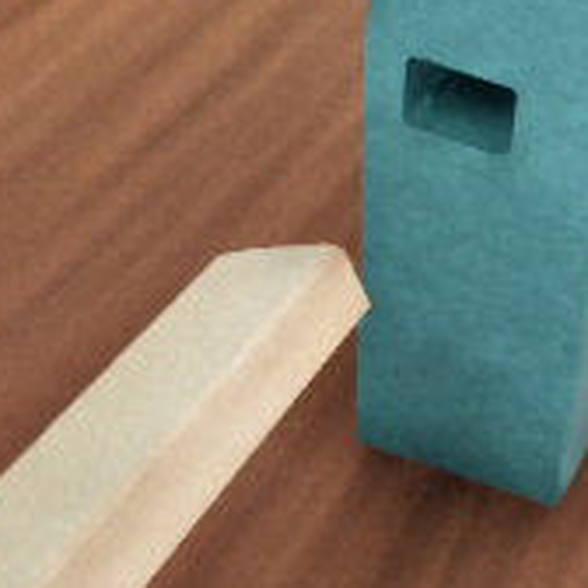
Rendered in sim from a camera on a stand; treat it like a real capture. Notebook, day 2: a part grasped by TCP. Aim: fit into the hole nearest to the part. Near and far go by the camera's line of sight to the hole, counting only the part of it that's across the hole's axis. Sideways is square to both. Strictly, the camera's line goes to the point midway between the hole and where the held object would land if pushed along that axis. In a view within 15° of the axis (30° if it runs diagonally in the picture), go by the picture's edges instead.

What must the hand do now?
Turn the part 21 deg clockwise, as seen from its back end. Then slide it straight in.

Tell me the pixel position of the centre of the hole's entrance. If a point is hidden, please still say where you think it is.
(458, 107)

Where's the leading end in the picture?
(306, 272)

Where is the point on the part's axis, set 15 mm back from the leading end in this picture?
(116, 485)

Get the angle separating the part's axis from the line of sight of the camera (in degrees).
58 deg

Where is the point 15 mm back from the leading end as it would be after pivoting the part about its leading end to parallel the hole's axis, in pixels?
(113, 477)

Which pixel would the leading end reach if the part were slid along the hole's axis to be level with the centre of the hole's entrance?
(460, 108)
